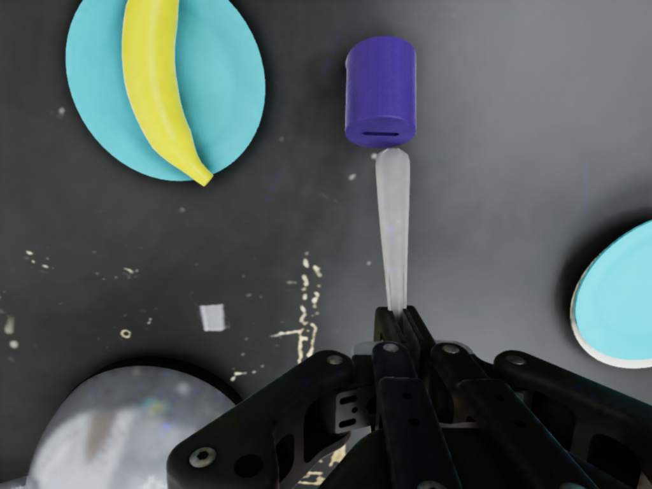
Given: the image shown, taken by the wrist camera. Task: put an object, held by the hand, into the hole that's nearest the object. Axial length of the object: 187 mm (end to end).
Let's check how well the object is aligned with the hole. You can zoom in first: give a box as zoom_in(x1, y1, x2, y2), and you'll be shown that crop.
zoom_in(300, 110, 460, 270)
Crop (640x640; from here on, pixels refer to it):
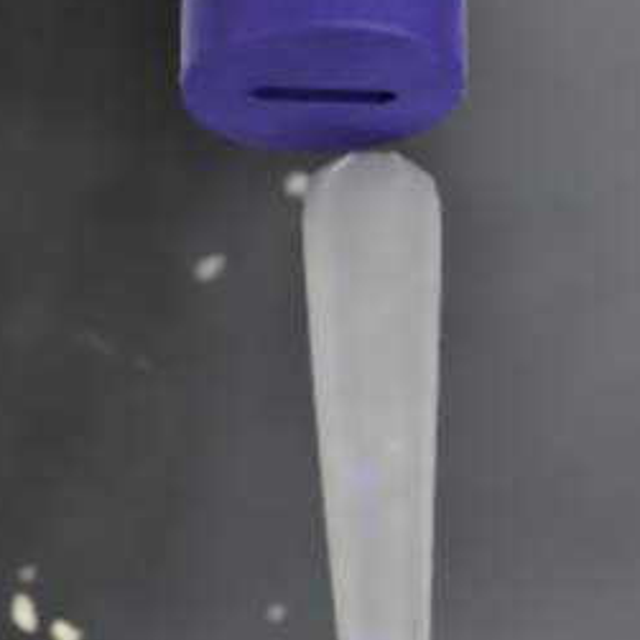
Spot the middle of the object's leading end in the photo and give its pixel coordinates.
(370, 154)
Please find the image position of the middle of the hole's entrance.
(321, 95)
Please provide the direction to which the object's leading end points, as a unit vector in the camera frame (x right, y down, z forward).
[0.01, -0.98, 0.19]
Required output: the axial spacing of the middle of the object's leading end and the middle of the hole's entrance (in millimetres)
2.9 mm
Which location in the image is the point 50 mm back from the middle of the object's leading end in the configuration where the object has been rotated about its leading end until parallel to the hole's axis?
(367, 580)
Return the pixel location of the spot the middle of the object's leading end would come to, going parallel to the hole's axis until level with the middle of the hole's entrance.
(370, 130)
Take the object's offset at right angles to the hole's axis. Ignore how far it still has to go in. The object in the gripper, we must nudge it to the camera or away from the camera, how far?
To the camera, 9.7 mm.
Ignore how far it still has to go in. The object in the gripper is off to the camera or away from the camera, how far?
Away from the camera, 9.7 mm.
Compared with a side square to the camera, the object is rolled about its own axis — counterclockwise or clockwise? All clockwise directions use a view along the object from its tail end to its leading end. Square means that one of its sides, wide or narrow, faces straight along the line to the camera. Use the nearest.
Clockwise
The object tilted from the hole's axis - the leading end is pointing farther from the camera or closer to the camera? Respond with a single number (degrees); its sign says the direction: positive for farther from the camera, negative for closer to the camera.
1
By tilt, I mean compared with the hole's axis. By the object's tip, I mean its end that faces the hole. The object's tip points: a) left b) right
a
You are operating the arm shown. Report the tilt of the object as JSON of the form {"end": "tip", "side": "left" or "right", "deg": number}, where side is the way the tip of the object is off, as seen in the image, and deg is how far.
{"end": "tip", "side": "left", "deg": 2}
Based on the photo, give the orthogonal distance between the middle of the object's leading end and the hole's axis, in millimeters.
11.2 mm
